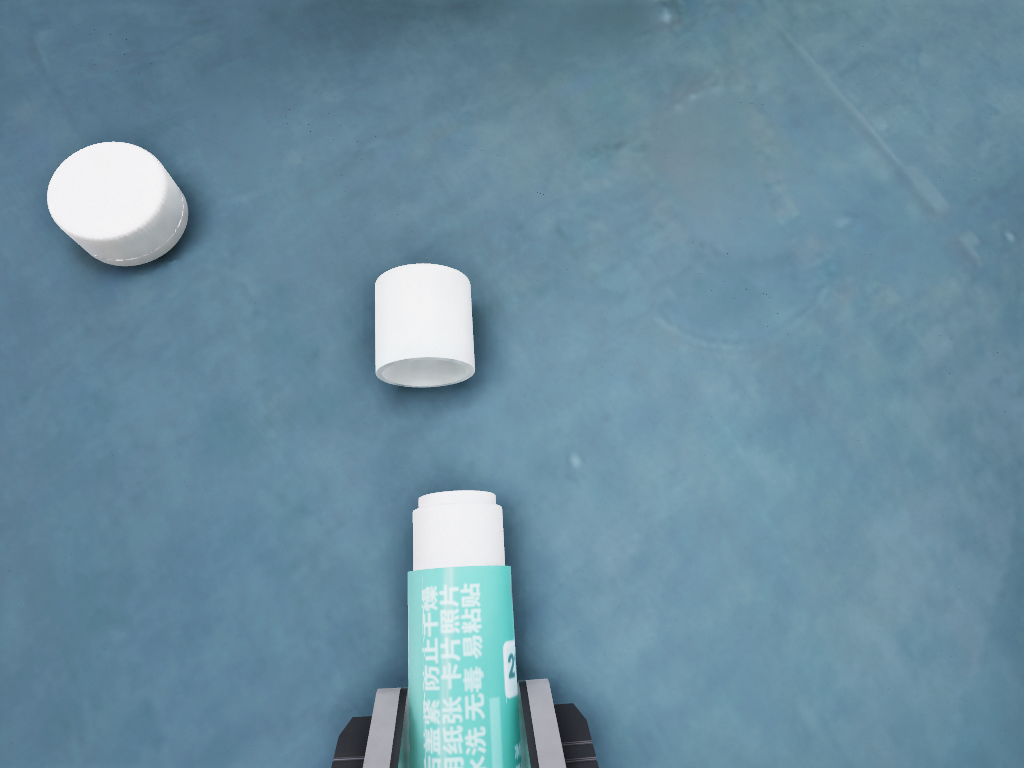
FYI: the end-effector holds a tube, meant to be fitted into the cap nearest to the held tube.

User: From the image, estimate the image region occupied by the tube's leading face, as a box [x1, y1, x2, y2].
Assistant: [418, 490, 495, 503]
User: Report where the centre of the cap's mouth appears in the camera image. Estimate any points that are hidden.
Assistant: [425, 373]
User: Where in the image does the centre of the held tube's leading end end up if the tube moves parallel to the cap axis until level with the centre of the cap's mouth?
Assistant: [451, 372]
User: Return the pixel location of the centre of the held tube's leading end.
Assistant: [457, 496]
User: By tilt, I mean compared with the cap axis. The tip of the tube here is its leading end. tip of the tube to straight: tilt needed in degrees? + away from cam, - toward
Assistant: -2°
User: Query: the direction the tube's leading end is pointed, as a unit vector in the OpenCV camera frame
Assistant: [-0.06, -0.95, 0.32]
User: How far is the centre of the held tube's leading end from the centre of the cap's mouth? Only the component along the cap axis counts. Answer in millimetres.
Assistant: 31.6 mm
